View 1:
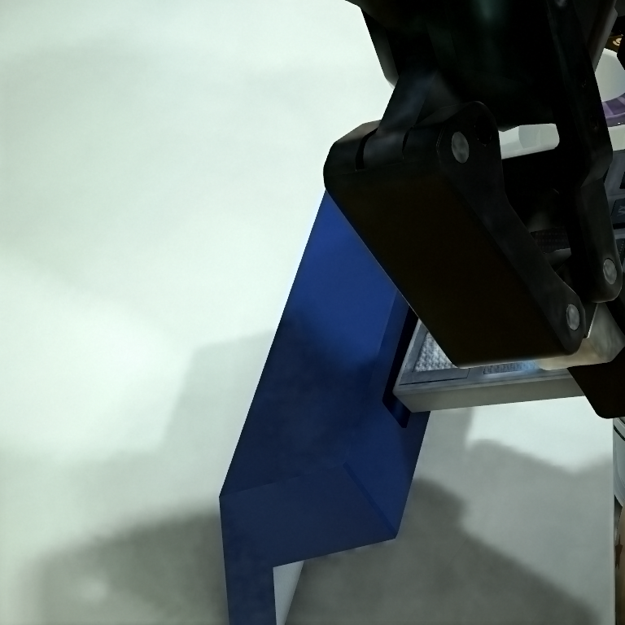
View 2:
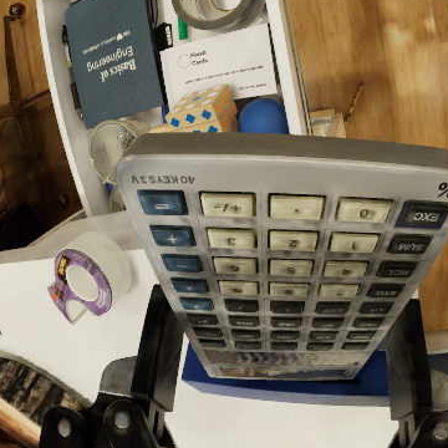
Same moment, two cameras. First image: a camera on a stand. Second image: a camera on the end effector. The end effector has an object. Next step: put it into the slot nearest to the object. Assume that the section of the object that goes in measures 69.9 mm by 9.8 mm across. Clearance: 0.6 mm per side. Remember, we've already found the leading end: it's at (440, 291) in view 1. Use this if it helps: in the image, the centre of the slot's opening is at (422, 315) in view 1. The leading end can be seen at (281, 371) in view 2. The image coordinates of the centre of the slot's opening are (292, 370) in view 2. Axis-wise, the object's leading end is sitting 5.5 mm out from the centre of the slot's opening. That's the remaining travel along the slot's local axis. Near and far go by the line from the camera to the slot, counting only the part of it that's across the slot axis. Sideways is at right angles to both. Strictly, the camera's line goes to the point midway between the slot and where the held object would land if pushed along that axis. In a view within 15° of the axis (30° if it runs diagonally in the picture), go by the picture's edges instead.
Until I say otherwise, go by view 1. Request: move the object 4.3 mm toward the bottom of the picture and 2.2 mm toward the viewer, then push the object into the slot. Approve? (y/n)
No. Tilt the object's tail end 7° toward the top of the picture and 6° away from the viewer, pivoting on its leading end. Twist it 6° clockwise, as seen from its tail end. Then make that move, and slide it straight in.
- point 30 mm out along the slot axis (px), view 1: (532, 284)
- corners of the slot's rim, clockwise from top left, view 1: (438, 206), (458, 238), (404, 434), (381, 401)
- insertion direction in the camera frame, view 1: [-0.84, 0.25, 0.48]
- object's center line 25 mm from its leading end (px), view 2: (282, 355)
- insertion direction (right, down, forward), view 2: [0.05, 0.57, 0.82]
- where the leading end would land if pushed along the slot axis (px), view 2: (283, 373)
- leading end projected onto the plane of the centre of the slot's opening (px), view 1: (420, 297)
